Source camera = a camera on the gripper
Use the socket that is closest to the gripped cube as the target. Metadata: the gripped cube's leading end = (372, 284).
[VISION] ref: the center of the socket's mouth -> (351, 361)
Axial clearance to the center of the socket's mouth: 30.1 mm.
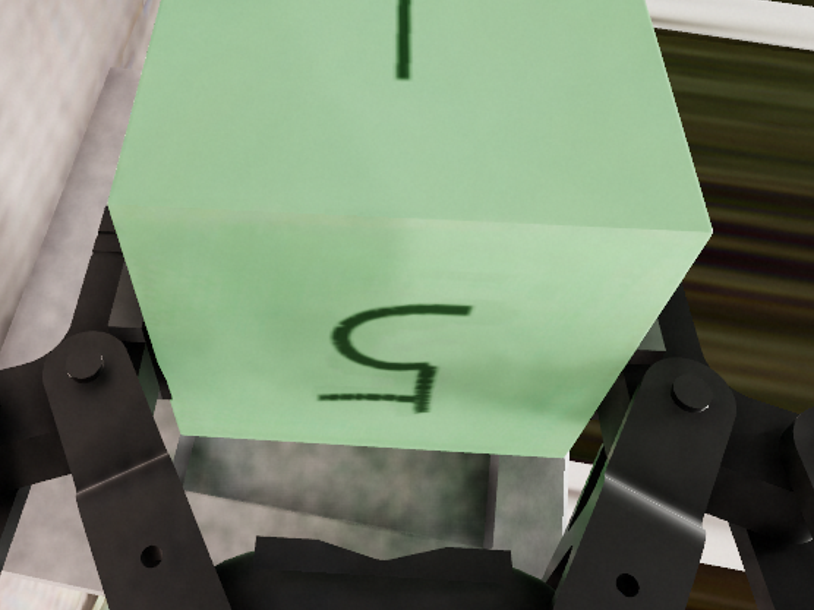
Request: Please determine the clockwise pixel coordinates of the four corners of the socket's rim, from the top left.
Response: (238, 211), (514, 250), (492, 549), (166, 487)
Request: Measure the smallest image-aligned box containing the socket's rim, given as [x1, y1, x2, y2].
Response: [166, 211, 514, 549]
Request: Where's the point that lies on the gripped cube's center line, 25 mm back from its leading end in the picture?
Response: (380, 211)
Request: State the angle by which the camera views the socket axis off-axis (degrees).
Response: 19°
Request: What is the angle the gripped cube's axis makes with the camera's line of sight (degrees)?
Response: 32°
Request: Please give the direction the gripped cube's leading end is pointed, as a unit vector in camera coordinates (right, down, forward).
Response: [0.01, 0.61, 0.79]
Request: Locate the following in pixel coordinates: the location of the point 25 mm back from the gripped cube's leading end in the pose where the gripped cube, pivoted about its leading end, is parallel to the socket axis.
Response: (375, 226)
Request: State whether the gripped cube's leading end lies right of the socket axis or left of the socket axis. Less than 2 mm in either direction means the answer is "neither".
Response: right
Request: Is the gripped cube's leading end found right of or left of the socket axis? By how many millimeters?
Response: right, 4.2 mm
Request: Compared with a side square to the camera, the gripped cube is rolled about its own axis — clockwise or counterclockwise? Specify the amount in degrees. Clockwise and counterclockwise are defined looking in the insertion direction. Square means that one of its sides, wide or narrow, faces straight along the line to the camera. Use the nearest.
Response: counterclockwise, 5°
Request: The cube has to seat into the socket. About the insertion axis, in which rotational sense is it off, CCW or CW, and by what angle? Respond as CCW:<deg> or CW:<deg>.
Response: CCW:7
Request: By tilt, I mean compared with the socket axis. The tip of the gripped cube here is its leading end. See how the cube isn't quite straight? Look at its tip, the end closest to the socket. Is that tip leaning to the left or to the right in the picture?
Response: Left
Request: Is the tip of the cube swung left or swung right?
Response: It's swung left.
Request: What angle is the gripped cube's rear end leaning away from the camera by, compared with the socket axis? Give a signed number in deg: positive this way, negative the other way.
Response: 8
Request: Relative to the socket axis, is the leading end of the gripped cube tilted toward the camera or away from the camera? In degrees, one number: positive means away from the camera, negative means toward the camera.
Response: -8
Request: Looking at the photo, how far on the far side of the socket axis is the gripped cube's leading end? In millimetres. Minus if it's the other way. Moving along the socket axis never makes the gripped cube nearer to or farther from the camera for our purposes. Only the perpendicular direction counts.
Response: 5.9
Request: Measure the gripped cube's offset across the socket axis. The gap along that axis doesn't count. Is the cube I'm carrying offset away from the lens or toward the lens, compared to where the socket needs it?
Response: It's offset away from the lens.
